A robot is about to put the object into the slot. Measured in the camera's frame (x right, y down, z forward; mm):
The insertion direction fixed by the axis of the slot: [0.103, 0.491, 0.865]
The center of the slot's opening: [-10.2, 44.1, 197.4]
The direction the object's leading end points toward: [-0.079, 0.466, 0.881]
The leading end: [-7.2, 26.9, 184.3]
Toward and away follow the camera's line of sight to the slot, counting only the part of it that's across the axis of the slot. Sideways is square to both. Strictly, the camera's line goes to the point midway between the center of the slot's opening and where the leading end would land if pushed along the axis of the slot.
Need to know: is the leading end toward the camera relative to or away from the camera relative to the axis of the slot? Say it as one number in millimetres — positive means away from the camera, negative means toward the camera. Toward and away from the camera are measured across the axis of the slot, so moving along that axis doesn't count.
5.8

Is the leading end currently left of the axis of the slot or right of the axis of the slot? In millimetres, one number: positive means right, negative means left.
8.1

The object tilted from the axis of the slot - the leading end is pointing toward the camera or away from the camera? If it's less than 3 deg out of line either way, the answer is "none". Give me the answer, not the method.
away

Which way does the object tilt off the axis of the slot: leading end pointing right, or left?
left
